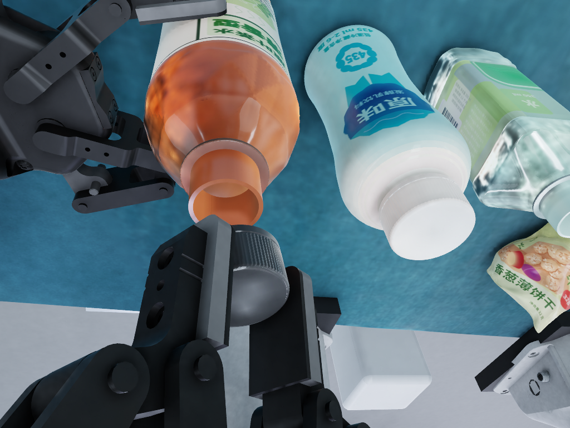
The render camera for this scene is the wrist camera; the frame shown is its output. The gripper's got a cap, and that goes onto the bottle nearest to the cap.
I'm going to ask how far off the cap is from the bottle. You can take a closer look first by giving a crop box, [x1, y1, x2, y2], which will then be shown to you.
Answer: [130, 150, 320, 340]
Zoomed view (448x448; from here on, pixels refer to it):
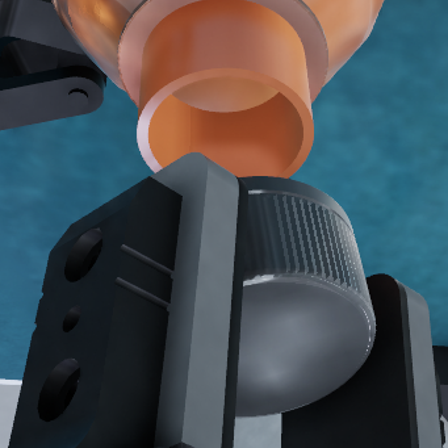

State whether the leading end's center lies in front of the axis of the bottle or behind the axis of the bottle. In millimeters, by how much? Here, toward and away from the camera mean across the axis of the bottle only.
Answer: 8.7 mm behind

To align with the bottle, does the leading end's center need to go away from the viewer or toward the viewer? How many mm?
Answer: 8.7 mm toward

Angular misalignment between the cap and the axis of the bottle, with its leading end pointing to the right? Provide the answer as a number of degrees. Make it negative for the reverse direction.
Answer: -5

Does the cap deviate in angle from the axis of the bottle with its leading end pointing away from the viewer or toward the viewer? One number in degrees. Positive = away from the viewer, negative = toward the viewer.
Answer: 1
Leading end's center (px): (247, 254)
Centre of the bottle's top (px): (226, 137)
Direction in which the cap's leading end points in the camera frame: [-0.20, -0.66, 0.72]
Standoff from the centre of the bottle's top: 14.6 mm
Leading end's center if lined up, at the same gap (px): (228, 212)
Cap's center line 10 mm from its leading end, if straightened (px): (250, 312)
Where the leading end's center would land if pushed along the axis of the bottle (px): (243, 179)
